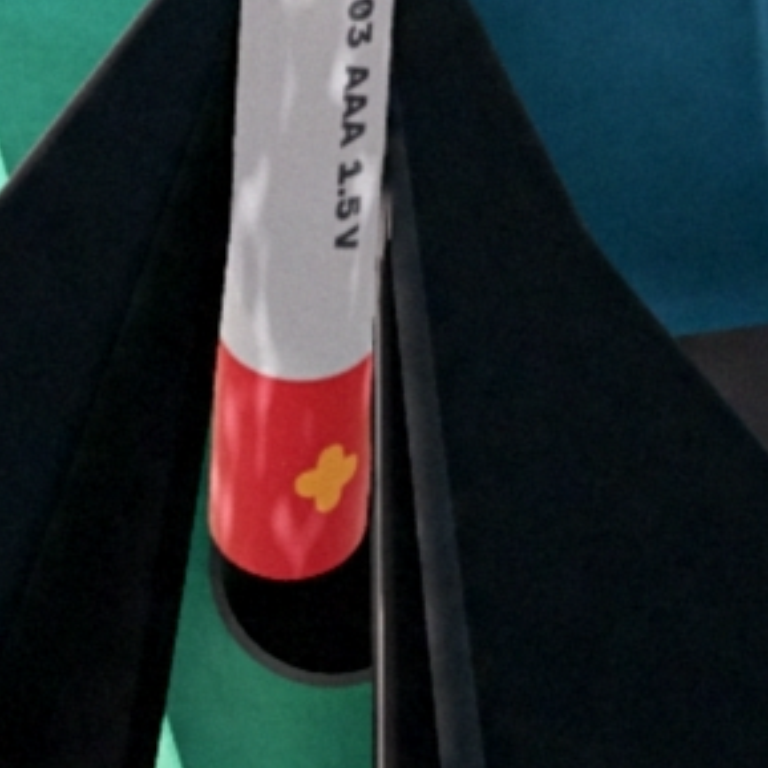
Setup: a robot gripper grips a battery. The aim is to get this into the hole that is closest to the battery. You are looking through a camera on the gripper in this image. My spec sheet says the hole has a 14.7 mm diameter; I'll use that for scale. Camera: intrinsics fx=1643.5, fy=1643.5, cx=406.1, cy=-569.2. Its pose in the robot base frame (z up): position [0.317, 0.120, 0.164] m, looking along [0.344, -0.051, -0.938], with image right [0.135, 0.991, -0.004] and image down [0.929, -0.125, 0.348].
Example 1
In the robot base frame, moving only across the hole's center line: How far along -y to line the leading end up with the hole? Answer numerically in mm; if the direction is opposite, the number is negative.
-3
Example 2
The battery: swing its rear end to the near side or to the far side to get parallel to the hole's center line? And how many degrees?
Near side, 12°
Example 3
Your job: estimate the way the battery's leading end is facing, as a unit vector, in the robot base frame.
[0.96, -0.19, 0.20]
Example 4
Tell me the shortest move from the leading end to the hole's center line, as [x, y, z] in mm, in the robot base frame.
[0.6, 3.0, -0.1]
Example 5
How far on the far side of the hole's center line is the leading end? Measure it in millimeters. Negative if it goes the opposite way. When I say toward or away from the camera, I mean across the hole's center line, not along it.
0
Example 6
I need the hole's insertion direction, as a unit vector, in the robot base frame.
[0.98, -0.21, 0.00]
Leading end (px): [286, 534]
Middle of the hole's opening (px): [331, 557]
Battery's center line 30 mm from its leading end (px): [311, 115]
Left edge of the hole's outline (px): [221, 549]
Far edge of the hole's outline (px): [338, 453]
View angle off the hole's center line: 35°
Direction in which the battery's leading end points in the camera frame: [-0.06, 0.99, 0.15]
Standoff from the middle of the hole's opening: 2 mm
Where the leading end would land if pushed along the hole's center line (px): [285, 556]
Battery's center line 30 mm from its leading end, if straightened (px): [310, 182]
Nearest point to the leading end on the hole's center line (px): [333, 535]
